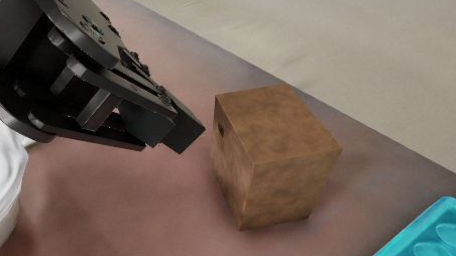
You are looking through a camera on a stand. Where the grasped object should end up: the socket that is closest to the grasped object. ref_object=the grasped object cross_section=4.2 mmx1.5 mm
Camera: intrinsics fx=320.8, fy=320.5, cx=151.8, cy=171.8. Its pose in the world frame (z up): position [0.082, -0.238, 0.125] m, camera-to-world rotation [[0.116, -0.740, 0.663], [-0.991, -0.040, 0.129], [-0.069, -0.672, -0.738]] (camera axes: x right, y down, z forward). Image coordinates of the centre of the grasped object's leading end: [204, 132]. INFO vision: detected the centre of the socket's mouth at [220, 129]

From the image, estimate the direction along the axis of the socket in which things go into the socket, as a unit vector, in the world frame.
[0.28, -0.96, 0.00]
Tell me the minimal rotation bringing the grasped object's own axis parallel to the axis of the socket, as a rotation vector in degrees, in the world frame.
[-2, -1, -5]
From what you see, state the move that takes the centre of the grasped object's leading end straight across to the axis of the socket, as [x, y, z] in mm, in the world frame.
[0.4, 0.1, -0.2]
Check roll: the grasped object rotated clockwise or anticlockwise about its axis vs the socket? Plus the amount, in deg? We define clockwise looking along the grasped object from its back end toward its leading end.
Hard to tell from this view: probably between 26° clockwise and 23° anticlockwise. I'd look again from closer, or from another side.
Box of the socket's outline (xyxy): [217, 120, 223, 138]
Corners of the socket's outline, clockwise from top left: [218, 120], [223, 130], [223, 138], [217, 128]
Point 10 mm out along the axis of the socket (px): [198, 133]
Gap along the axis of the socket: 8 mm
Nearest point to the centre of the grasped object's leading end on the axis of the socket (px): [204, 132]
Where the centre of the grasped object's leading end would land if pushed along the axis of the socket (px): [221, 129]
